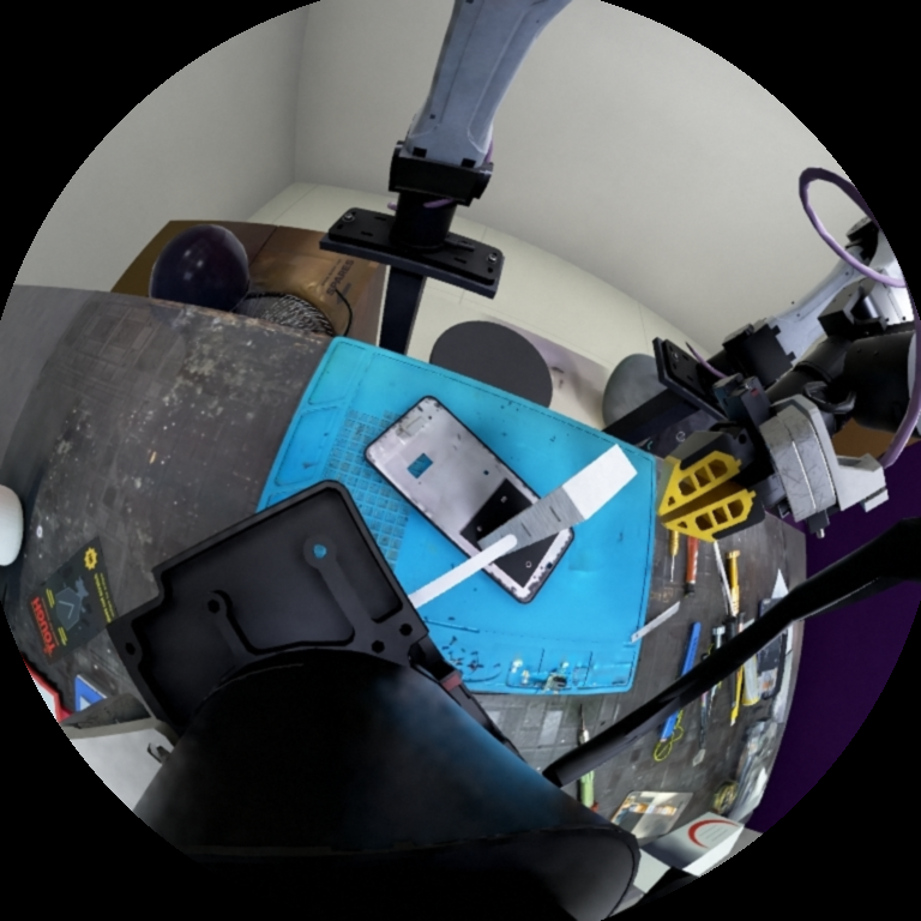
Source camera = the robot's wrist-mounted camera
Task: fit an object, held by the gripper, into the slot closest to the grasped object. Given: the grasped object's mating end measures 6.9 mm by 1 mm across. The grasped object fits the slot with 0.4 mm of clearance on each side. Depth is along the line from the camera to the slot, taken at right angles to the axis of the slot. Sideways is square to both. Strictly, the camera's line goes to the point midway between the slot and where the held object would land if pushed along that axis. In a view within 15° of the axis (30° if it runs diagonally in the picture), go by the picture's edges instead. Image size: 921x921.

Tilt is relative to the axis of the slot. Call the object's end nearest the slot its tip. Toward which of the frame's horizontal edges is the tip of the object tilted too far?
Toward the bottom edge

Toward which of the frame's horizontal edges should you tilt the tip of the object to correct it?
Toward the top edge

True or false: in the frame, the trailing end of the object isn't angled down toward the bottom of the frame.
True

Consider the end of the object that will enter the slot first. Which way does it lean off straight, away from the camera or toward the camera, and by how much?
Toward the camera, 3°

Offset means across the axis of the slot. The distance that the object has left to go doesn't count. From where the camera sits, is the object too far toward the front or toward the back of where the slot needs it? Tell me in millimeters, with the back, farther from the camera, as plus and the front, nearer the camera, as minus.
+3.4 mm
